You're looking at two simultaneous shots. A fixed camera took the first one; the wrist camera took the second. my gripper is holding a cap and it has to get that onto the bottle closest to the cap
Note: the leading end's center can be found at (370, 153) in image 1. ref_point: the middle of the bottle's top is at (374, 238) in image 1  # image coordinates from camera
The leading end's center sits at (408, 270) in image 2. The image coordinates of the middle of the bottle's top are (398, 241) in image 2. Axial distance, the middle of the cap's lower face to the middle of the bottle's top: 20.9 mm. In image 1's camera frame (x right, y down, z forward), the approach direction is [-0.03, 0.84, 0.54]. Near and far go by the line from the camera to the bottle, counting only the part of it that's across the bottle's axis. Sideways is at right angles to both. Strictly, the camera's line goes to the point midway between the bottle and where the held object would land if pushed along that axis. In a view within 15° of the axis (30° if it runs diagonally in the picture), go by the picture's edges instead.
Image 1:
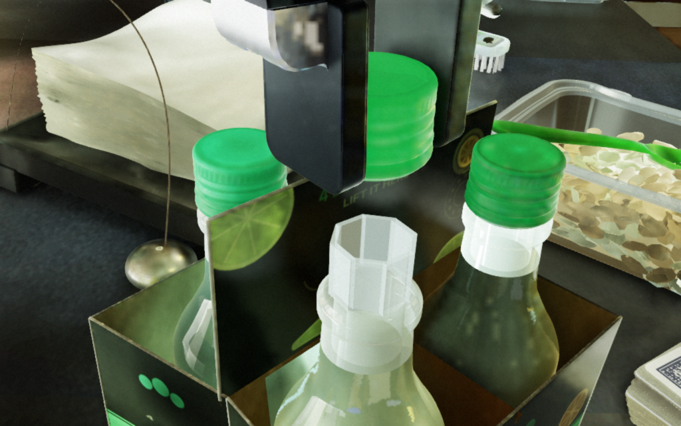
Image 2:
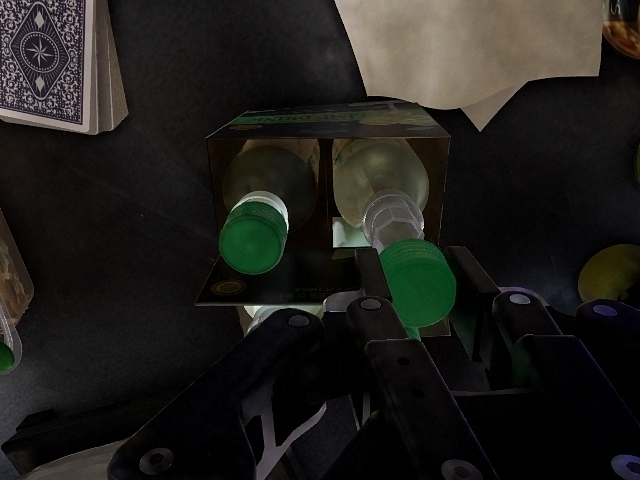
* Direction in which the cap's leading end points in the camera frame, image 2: [-0.01, -0.38, 0.92]
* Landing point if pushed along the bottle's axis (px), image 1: (365, 236)
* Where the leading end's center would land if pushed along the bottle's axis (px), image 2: (400, 246)
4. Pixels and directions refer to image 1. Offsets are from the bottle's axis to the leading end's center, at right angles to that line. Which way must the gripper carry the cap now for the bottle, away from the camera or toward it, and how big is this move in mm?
Toward the camera, 0.7 mm.
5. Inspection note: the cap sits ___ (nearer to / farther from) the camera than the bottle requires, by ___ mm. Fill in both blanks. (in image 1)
Farther from, 0.7 mm
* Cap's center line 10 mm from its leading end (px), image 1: (372, 109)
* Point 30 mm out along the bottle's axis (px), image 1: (383, 115)
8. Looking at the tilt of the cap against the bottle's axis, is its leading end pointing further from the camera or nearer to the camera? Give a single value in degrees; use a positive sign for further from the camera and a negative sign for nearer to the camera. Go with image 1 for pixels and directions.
1
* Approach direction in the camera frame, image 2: [0.01, -0.39, 0.92]
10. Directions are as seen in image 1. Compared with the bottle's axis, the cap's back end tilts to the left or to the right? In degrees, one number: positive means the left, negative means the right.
1
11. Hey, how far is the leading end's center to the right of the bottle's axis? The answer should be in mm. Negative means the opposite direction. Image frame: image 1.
-2.1
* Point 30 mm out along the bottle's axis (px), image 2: (410, 277)
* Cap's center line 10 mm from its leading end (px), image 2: (414, 283)
